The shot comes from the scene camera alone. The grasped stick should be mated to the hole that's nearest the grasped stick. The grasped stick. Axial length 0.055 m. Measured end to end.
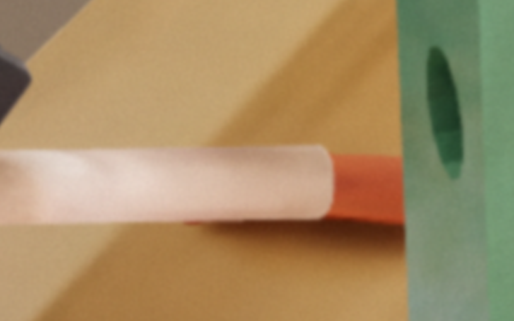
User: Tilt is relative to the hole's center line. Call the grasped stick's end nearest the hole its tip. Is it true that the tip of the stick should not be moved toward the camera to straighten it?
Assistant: No

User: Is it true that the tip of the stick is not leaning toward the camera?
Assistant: Yes

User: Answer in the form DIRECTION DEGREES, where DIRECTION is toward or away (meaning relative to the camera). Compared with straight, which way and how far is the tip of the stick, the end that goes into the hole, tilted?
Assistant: away 3

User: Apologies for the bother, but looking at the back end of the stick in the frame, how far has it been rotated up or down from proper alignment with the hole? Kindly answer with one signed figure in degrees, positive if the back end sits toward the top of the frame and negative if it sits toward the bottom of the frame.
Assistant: +8°

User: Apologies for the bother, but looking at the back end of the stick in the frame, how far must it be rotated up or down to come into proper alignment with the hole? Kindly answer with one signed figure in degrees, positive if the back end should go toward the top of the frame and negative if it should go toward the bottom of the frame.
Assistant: -8°

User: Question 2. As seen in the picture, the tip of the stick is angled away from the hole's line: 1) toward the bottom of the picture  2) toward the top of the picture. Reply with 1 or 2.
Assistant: 1

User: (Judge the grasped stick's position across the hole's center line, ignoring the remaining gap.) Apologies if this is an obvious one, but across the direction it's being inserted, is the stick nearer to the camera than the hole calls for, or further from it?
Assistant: further

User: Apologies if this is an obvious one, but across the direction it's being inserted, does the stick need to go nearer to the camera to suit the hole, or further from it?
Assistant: nearer

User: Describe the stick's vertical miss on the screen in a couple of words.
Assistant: Too far down

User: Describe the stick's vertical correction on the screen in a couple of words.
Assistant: Move it up

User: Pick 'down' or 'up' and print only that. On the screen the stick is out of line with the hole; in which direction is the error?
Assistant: down
